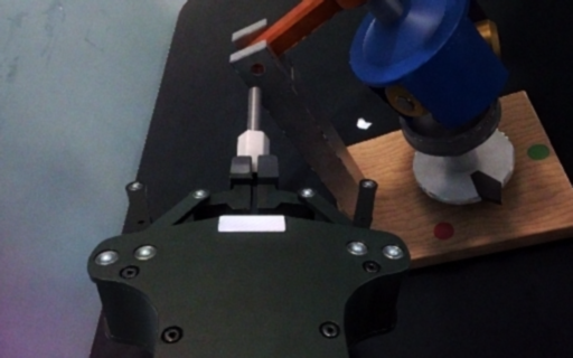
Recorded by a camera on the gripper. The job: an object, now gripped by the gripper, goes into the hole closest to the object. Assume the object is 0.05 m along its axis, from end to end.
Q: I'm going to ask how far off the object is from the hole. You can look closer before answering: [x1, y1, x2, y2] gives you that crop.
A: [210, 20, 330, 140]
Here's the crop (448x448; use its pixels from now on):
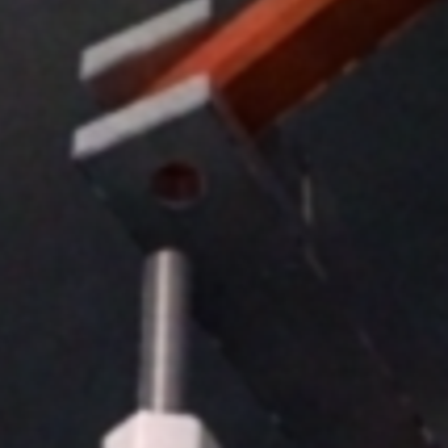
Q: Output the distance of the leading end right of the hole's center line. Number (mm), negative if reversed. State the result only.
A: -0.7
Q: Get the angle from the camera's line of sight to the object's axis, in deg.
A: 50 degrees
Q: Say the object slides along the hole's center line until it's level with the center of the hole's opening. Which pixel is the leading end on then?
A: (170, 215)
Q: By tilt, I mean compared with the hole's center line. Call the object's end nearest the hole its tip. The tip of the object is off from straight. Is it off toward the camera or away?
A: toward
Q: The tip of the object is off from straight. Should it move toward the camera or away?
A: away
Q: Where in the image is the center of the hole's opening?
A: (177, 184)
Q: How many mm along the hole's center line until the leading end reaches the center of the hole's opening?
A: 8.6 mm
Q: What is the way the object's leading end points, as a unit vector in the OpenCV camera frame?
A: [-0.01, -0.88, 0.48]
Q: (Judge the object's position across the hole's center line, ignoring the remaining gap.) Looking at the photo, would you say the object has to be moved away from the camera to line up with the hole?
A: No
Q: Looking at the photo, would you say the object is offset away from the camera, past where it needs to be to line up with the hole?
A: Yes
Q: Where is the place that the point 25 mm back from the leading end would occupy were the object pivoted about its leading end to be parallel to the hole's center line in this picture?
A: (162, 405)
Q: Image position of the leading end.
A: (168, 260)
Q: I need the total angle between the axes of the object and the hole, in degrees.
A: 7 degrees
